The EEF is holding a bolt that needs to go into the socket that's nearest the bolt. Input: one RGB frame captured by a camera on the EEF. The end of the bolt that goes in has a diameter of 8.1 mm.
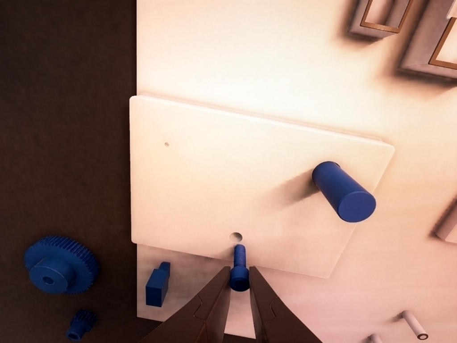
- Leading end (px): (239, 248)
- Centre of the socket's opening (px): (235, 237)
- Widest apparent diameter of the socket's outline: 13 px
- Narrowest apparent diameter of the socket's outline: 10 px
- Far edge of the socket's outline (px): (235, 242)
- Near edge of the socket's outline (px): (236, 232)
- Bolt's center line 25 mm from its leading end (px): (239, 279)
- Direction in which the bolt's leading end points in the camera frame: [0.05, -0.40, 0.91]
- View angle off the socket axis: 41 degrees
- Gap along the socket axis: 1.3 mm
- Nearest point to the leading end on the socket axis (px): (235, 239)
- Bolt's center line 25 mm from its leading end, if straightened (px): (239, 279)
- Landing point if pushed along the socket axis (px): (239, 247)
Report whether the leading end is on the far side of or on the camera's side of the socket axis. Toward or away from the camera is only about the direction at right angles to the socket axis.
Far side
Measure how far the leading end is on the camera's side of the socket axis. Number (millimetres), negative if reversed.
-8.5
